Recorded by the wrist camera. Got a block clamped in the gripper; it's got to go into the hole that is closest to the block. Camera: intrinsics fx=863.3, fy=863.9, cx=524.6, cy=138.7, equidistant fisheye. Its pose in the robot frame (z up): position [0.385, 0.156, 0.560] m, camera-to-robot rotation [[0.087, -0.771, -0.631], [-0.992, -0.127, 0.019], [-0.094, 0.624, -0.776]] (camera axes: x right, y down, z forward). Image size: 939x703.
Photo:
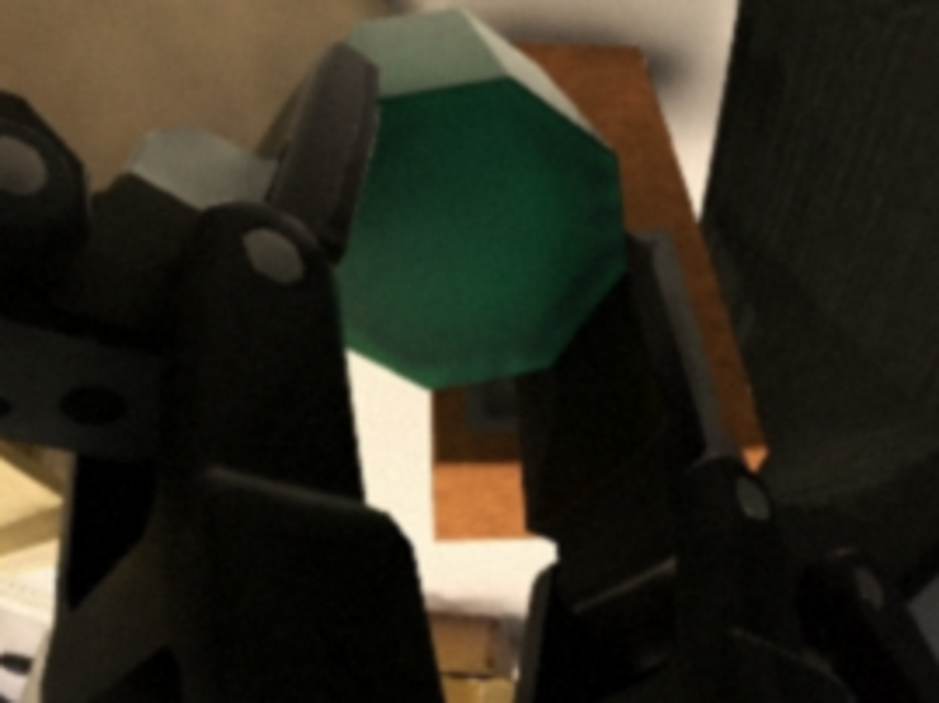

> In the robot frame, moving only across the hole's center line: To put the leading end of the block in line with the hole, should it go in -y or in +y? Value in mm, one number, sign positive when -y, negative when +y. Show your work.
Move right ≈ 18.9 mm, along [0.00, -1.00, 0.02]
Move away from the camera ≈ 23.2 mm, along [0.00, -0.02, -1.00]
y: 18.9 × -1.0 + 23.2 × -0.02 = -19.4 mm
Answer: 19.4
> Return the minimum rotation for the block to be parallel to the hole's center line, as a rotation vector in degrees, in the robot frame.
[0, -17, -12]
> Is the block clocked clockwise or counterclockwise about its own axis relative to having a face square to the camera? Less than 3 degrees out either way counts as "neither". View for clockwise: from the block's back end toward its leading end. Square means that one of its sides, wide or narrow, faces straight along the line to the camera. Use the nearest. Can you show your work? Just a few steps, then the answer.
Across its leading end, its midline runs from (402, 311) to (529, 288)
Square to the camera, that would run from (401, 309) to (529, 290)
So it's rolled about 4° counterclockwise
Answer: Counterclockwise
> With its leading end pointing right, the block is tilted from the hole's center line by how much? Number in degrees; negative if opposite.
12
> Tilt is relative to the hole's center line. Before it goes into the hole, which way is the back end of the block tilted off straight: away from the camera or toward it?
The back end is tilted 17° away from the camera.
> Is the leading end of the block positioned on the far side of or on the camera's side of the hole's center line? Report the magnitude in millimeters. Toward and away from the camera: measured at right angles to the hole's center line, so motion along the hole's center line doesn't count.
23.2 mm to the camera's side
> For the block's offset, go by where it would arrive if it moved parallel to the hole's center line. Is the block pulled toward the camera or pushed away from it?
pulled
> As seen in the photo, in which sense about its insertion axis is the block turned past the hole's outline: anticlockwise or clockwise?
anticlockwise
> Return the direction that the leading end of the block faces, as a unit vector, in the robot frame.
[-0.93, -0.21, 0.29]
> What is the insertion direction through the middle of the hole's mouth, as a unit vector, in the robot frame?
[-1.00, 0.00, 0.00]
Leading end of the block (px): (465, 300)
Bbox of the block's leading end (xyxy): [392, 228, 563, 395]
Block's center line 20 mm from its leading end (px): (446, 172)
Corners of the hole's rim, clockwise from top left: (472, 241), (661, 240), (705, 407), (483, 417)
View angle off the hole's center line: 40 degrees
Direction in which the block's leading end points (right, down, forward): [0.10, 0.93, 0.36]
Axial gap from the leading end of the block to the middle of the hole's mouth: 29.0 mm
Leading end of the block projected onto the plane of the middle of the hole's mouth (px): (459, 409)
